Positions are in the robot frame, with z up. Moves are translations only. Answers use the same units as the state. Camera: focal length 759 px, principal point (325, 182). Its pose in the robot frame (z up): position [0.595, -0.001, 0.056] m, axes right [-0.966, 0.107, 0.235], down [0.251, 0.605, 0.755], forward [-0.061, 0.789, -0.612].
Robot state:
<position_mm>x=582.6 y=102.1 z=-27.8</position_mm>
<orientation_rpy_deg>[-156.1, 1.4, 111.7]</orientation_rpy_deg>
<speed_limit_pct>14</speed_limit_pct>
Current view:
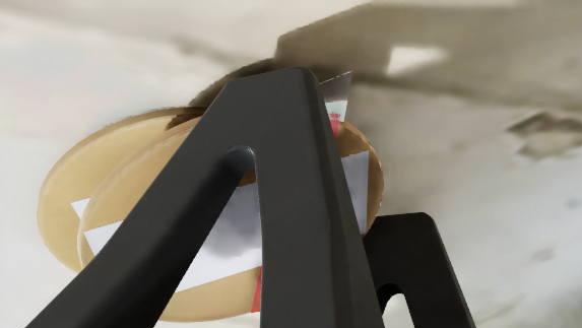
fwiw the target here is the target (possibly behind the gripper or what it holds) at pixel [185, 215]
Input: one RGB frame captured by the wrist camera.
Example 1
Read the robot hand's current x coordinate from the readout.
582.6
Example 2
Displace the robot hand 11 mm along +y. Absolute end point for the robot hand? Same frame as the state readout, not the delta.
x=582.6 y=113.1 z=-27.8
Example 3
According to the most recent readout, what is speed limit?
14%
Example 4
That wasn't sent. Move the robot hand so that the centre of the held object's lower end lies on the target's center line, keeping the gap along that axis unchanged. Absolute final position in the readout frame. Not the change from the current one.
x=593.2 y=111.6 z=-27.8
